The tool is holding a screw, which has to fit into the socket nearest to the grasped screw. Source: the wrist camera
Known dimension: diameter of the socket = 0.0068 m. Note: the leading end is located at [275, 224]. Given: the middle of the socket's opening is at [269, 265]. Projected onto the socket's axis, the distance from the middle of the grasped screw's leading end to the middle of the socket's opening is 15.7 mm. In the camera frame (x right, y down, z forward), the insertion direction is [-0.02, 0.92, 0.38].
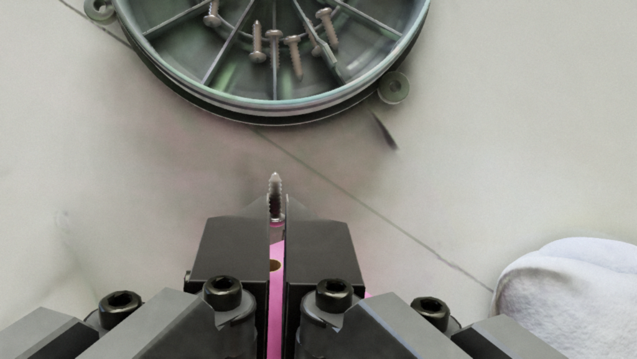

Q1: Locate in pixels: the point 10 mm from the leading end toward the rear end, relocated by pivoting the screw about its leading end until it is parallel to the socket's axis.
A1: [274, 190]

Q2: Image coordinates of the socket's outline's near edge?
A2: [269, 271]

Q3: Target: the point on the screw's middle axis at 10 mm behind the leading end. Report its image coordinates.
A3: [275, 190]

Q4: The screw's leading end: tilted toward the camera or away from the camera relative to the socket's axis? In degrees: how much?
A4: 0°

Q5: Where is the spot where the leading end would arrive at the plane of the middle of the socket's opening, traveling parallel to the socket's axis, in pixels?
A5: [276, 272]

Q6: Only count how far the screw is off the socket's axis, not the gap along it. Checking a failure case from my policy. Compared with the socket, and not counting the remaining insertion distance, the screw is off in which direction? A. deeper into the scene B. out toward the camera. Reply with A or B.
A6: B

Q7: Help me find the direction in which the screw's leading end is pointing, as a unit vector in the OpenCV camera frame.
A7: [-0.03, 0.93, 0.38]

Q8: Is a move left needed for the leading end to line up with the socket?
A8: yes

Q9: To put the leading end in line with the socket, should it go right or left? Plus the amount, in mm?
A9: left, 2.0 mm
